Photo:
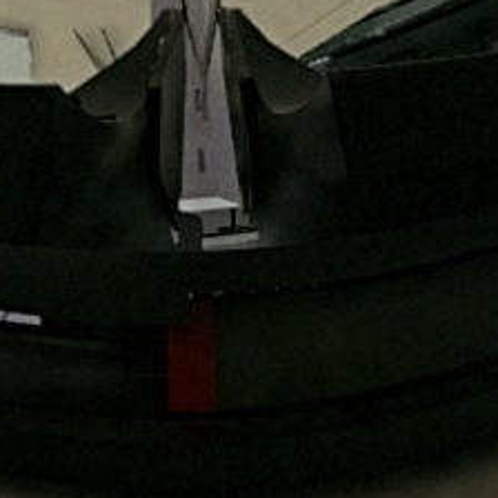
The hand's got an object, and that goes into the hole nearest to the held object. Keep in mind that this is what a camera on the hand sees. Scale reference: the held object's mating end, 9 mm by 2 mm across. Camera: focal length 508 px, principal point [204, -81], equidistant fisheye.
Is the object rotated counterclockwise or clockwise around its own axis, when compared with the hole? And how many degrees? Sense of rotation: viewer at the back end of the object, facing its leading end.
2° counterclockwise
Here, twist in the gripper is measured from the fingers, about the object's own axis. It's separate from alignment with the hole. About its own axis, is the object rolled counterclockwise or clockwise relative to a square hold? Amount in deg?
2° counterclockwise
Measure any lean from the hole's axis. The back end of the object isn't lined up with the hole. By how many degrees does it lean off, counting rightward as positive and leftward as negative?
+15°
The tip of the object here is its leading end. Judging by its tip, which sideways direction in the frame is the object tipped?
Left
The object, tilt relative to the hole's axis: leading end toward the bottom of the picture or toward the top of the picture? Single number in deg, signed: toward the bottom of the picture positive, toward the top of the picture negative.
10
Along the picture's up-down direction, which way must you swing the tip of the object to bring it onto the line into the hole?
Upward
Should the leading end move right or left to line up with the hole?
left
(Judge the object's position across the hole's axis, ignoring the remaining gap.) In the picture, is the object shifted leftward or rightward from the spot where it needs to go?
It's shifted rightward.
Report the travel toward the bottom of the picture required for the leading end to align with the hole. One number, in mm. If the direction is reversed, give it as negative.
-6.6
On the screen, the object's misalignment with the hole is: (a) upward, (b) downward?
(b) downward
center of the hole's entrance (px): [197, 100]
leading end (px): [205, 115]
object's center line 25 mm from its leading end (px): [203, 82]
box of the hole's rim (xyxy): [193, 88, 201, 113]
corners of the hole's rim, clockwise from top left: [193, 89], [200, 88], [201, 112], [194, 113]
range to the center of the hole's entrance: 19.6 cm
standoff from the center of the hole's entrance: 1.4 mm
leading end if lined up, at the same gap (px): [196, 99]
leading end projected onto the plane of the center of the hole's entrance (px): [206, 116]
